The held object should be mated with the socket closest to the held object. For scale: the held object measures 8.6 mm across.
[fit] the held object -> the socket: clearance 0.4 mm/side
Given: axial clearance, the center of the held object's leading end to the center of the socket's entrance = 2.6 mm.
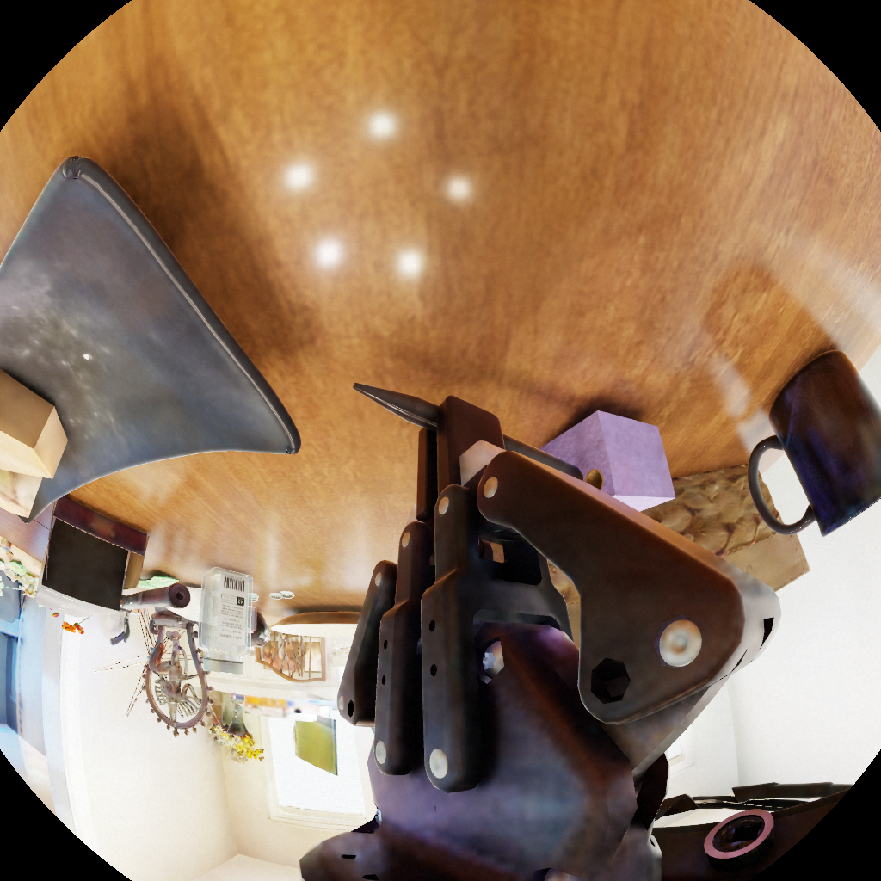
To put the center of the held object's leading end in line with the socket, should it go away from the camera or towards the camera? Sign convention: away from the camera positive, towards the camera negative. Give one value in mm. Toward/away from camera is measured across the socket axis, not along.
-6.9
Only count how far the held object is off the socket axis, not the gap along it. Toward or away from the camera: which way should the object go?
Toward the camera
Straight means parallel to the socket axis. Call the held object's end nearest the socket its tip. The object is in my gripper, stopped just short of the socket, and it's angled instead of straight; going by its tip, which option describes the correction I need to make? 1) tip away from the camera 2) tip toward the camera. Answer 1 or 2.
2
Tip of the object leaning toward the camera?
No
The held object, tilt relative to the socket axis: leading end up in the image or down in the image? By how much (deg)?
12 deg down
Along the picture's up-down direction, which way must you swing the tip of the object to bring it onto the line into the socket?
Upward
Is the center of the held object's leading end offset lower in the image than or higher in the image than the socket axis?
higher
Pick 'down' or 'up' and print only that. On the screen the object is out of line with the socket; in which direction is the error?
up
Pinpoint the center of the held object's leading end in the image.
(579,478)
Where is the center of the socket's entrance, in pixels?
(594,482)
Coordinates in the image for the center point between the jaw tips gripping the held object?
(458,423)
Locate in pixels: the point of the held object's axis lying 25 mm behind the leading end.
(538,461)
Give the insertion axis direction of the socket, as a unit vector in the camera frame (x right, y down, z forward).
[0.92, 0.13, 0.37]
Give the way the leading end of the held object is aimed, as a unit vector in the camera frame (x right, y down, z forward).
[0.86, 0.33, 0.40]
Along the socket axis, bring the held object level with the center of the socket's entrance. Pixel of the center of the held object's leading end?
(583,478)
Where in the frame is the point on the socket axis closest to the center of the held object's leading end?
(589,481)
